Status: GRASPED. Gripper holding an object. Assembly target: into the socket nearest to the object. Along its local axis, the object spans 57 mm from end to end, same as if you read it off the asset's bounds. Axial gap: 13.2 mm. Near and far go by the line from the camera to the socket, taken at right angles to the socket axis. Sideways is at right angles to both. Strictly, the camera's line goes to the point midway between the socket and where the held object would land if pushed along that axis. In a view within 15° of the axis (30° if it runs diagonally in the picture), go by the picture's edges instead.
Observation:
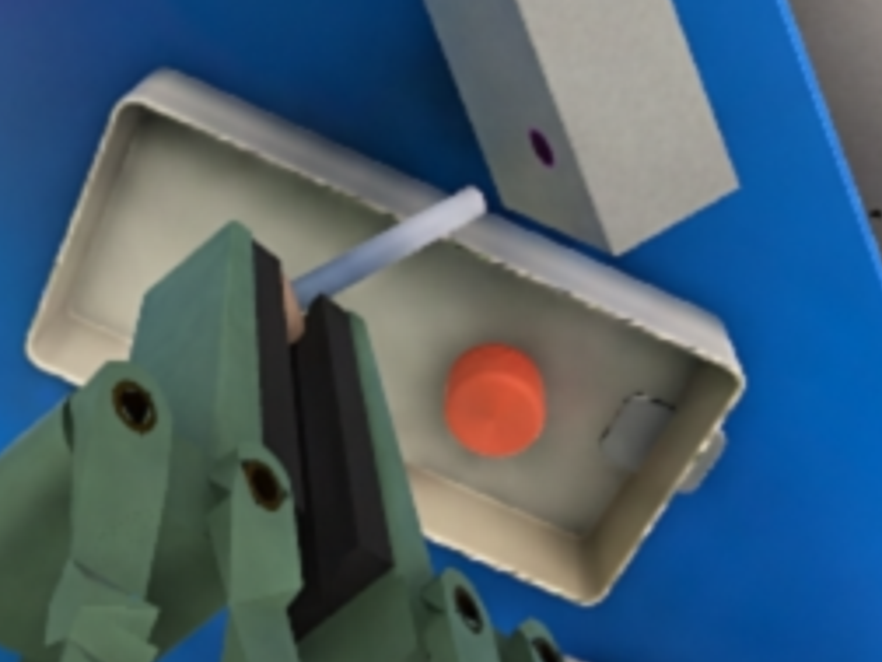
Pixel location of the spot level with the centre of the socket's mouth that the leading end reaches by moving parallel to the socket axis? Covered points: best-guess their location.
(535, 170)

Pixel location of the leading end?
(480, 198)

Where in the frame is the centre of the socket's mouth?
(541, 147)

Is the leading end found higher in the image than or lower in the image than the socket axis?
Lower

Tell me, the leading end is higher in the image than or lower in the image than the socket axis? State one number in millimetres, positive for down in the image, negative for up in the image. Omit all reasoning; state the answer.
3.4

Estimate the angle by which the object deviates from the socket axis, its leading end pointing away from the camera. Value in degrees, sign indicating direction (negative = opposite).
-1

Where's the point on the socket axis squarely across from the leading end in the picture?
(484, 176)

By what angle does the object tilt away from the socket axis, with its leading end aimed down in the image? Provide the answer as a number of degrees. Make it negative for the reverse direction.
0

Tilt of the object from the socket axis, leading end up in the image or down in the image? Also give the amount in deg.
0°

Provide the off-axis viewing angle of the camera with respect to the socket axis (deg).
69

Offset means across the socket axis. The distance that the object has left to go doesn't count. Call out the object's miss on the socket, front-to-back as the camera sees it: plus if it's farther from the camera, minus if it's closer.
+9.3 mm

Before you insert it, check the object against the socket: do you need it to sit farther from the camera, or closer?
Closer

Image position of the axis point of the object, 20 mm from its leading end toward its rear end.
(392, 243)

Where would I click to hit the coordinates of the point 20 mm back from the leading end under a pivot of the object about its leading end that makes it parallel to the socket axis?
(392, 242)
